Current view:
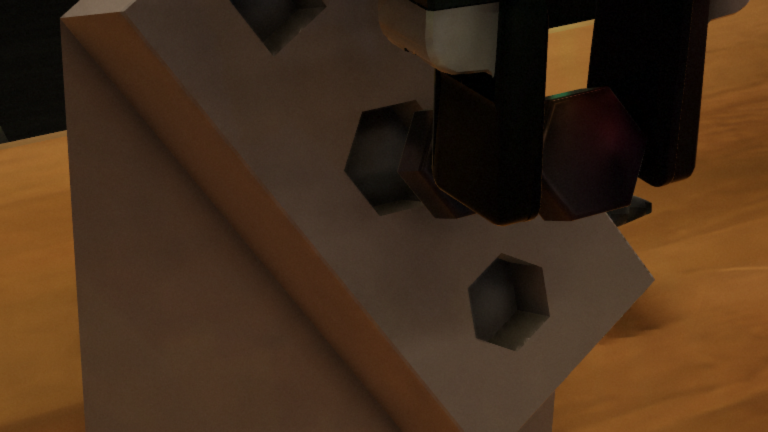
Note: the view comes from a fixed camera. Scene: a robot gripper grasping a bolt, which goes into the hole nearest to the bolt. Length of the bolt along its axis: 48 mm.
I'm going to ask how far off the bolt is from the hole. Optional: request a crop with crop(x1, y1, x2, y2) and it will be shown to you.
crop(280, 0, 690, 410)
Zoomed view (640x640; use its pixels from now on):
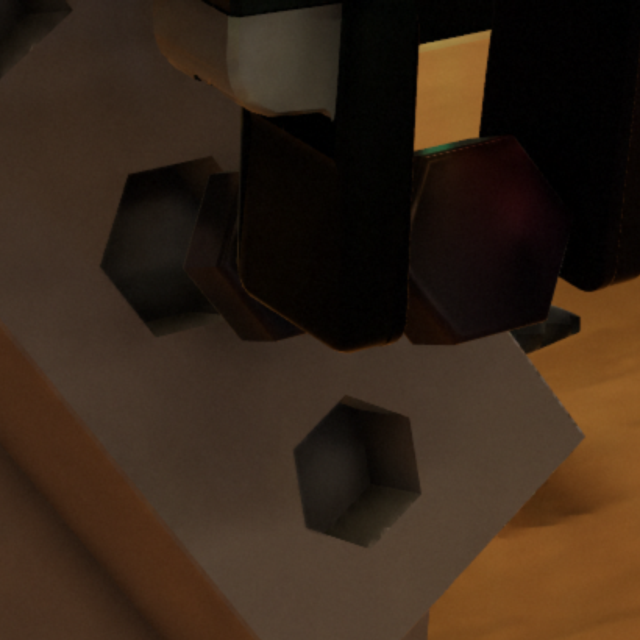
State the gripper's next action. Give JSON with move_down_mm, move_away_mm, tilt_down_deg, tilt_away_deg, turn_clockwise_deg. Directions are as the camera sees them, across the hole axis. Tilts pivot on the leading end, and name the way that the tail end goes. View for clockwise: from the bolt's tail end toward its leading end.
{"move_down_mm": 0.5, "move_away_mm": -0.6, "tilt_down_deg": 3, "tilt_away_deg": 1, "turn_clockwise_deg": 0}
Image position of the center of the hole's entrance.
(183, 246)
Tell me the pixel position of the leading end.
(261, 248)
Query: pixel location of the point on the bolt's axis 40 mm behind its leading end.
(445, 240)
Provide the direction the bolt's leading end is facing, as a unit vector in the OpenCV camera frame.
[-0.45, -0.01, 0.89]
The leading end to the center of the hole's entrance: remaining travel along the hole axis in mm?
18.2 mm
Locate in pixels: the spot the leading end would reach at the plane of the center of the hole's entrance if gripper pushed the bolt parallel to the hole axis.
(188, 242)
